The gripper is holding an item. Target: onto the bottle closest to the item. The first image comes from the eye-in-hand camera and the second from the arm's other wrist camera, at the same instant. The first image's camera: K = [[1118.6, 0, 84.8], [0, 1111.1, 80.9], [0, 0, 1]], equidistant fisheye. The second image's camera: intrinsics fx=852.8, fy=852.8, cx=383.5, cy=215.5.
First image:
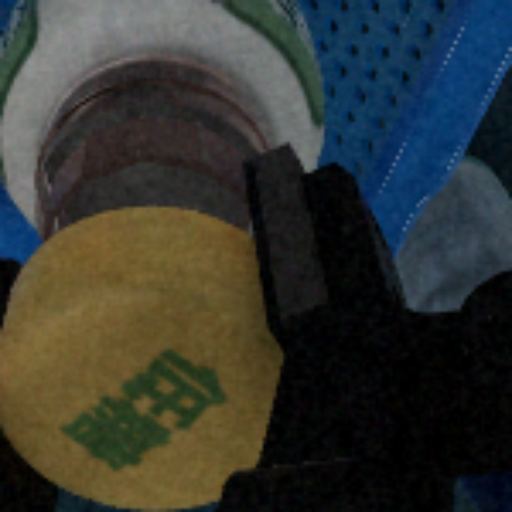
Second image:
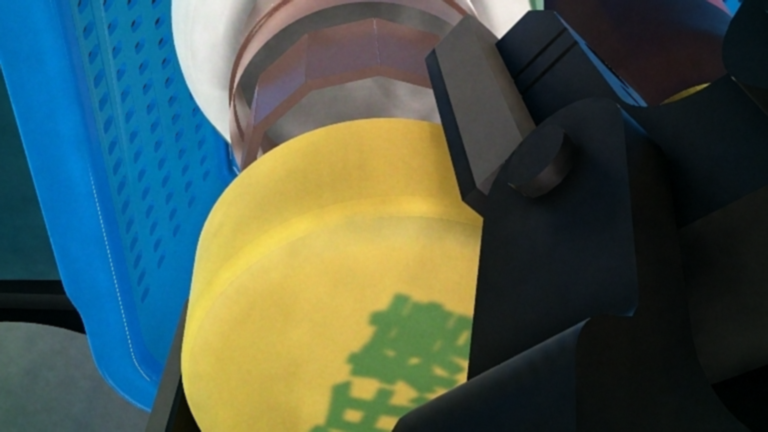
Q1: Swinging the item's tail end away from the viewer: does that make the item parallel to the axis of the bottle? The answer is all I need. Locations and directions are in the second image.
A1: yes
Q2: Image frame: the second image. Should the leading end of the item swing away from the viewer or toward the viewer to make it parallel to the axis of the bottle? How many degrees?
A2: toward, 3°
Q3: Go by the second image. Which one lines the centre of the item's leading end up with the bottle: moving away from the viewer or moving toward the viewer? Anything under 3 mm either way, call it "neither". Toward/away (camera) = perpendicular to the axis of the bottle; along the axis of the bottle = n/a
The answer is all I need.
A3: neither
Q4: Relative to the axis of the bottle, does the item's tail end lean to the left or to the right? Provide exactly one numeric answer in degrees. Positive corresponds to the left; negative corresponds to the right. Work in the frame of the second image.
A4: -1
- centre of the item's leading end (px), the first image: (154,329)
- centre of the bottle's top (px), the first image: (154,255)
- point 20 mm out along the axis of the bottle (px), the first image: (153,332)
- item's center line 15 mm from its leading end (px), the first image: (149,401)
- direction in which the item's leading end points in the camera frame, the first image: [0.10, -0.43, 0.90]
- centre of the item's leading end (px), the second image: (379,278)
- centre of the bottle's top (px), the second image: (374,186)
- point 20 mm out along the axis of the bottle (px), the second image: (383,290)
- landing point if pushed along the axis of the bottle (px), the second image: (371,184)
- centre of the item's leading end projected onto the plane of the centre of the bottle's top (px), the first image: (155,258)
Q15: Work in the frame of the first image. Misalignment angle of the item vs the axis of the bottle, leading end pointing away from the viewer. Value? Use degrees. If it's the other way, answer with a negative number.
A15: -3
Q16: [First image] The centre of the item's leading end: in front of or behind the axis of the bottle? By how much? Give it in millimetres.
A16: behind, 0.6 mm
